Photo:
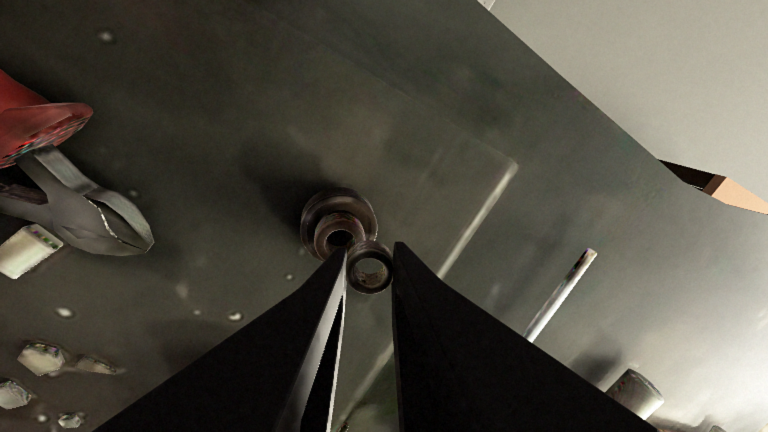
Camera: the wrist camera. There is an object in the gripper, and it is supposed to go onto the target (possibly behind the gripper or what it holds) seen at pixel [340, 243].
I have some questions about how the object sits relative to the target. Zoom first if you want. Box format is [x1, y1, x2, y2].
[290, 150, 470, 330]
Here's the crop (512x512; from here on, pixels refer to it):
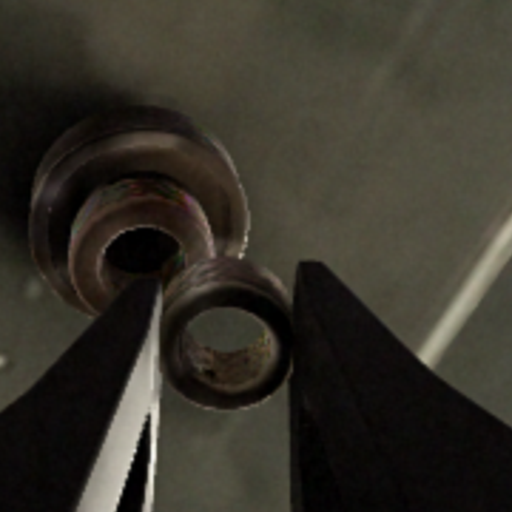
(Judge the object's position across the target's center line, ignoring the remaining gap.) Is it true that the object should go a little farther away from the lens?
No
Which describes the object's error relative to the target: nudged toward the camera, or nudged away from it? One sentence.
It's nudged away from the camera.
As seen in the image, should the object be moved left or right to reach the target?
Left
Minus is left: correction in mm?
-8.9 mm
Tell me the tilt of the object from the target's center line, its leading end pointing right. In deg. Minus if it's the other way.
7
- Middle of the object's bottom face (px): (226,315)
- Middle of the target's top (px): (144,267)
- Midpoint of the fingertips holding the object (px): (226,312)
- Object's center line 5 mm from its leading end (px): (226,335)
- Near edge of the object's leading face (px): (216,253)
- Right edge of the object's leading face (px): (293,305)
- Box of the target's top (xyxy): [69, 201, 216, 328]
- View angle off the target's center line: 29 deg
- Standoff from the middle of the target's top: 12.7 mm
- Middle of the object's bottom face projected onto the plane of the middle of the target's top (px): (213,263)
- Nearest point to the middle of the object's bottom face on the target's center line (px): (150,319)
